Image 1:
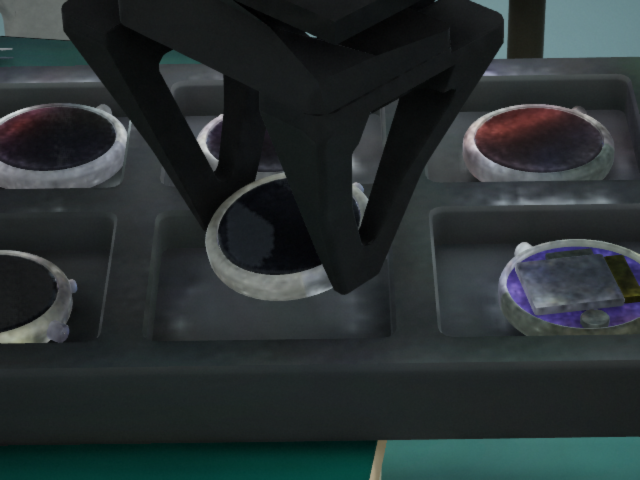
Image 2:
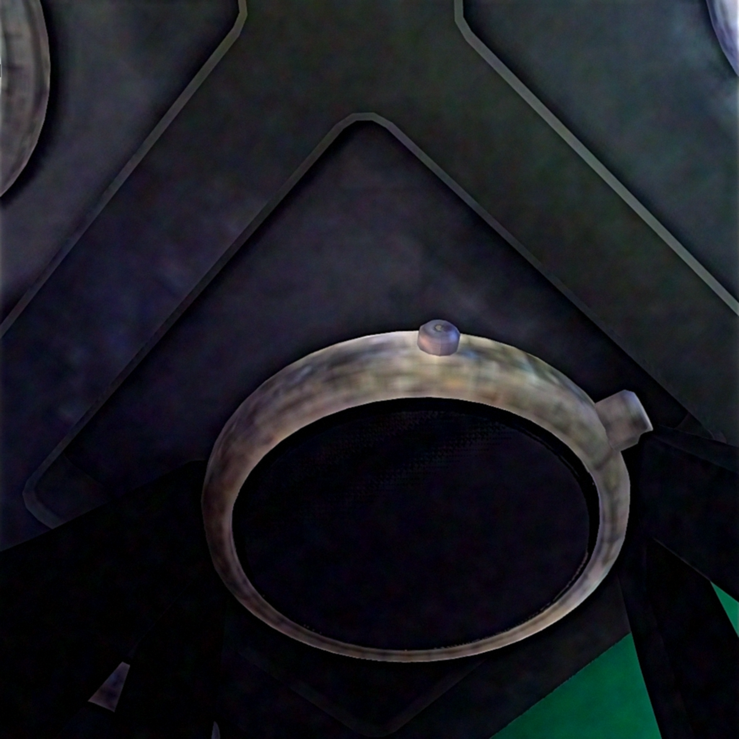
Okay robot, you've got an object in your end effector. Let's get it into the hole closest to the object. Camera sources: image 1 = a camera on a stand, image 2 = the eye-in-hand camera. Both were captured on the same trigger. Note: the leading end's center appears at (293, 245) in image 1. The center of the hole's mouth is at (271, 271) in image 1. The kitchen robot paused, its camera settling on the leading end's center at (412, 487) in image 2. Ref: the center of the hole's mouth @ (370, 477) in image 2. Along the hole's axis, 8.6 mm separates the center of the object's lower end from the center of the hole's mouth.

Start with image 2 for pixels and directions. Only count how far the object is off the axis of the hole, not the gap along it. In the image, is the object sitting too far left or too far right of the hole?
Right

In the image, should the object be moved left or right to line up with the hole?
Left

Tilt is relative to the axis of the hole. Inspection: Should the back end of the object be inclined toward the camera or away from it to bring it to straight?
The back end should be inclined 12° toward the camera.

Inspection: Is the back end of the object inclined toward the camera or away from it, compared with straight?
The back end is inclined 12° away from the camera.

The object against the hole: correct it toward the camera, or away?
away

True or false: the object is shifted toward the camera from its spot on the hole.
True
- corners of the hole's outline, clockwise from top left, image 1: (157, 211), (388, 207), (395, 336), (142, 340)
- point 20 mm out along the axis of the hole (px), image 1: (268, 208)
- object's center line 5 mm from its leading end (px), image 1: (290, 232)
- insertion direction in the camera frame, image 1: [0.02, 0.83, 0.55]
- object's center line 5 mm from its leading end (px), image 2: (414, 520)
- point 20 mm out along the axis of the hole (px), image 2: (369, 581)
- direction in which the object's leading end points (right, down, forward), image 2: [-0.01, -0.60, 0.80]
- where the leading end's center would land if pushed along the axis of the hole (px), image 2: (409, 449)
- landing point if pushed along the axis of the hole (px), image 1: (294, 272)

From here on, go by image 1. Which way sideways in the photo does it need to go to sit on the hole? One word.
left

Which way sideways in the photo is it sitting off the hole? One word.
right

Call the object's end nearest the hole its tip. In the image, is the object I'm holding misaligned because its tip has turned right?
Yes

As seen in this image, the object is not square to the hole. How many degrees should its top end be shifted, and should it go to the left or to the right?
9 degrees, to the right
